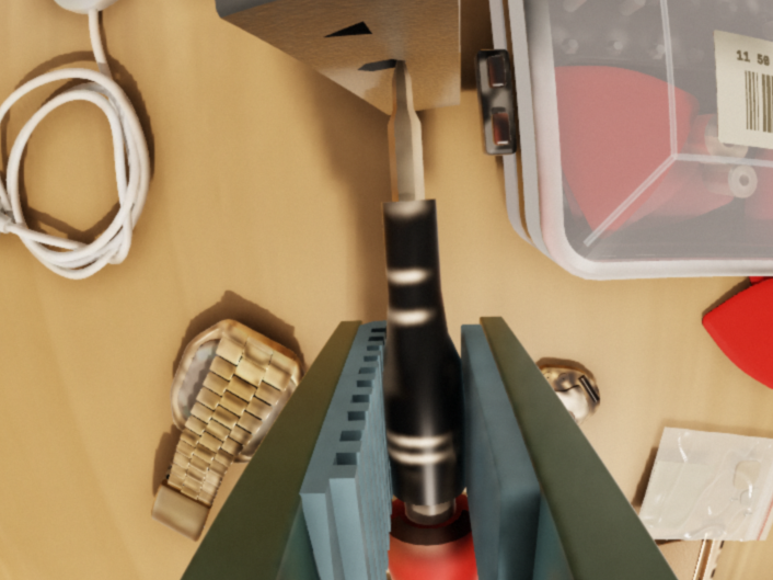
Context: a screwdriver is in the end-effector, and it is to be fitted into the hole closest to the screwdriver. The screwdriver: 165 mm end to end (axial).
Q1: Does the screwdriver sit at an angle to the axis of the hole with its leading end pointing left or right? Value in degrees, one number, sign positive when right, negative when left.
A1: 5.2

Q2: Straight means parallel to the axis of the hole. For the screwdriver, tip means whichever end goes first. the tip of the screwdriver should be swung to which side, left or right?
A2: left

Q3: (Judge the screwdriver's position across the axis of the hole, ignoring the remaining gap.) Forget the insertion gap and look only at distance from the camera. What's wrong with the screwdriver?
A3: Too close to the camera.

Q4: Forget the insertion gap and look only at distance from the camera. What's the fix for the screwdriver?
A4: Move it away from the camera.

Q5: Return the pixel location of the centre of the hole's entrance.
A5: (381, 65)

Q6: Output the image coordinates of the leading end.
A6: (400, 61)

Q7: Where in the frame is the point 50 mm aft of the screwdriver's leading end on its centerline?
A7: (423, 424)

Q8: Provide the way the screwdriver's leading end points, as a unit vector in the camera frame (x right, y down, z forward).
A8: [-0.05, -0.91, -0.42]

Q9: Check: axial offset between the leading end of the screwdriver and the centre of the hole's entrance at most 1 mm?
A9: Yes

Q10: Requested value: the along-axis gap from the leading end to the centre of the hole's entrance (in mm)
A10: 0 mm

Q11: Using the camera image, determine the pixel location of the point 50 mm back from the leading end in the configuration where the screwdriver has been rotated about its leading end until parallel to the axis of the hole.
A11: (454, 417)

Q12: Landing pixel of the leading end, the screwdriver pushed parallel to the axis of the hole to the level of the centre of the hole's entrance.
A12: (400, 59)

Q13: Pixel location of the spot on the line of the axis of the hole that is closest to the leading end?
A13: (382, 67)
